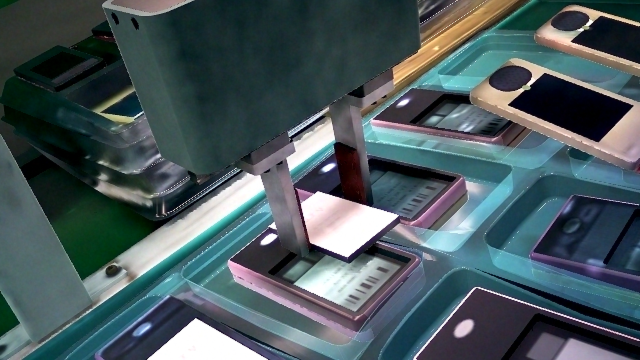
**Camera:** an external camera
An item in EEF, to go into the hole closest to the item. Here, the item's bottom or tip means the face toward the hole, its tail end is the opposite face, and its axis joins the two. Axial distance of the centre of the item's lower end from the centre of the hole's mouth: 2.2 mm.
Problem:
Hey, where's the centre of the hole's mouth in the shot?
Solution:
x=336, y=266
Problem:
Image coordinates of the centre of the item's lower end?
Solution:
x=333, y=227
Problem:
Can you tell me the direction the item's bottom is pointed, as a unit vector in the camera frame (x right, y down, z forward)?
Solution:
[0.26, 0.85, 0.45]
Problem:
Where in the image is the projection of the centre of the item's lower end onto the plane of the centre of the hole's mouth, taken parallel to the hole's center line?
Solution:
x=334, y=230
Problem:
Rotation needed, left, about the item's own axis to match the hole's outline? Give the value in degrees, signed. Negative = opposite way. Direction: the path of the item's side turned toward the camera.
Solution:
-1.3
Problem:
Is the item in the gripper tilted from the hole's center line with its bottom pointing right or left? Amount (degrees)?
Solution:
2.0° left
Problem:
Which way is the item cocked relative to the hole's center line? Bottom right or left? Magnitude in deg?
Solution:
2.0° left
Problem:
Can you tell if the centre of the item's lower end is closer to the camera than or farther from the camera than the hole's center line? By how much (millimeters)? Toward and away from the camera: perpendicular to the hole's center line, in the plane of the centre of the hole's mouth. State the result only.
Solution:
32.2 mm farther
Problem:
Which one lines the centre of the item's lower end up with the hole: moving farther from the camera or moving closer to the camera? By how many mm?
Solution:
32.2 mm closer
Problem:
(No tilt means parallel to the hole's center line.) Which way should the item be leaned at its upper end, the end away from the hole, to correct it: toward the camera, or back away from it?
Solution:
Toward the camera
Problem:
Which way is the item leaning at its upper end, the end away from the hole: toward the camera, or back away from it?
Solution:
Back away from it
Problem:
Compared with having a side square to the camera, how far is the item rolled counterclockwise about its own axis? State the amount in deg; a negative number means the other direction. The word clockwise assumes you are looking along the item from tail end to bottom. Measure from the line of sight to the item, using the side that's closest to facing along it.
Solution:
35.4
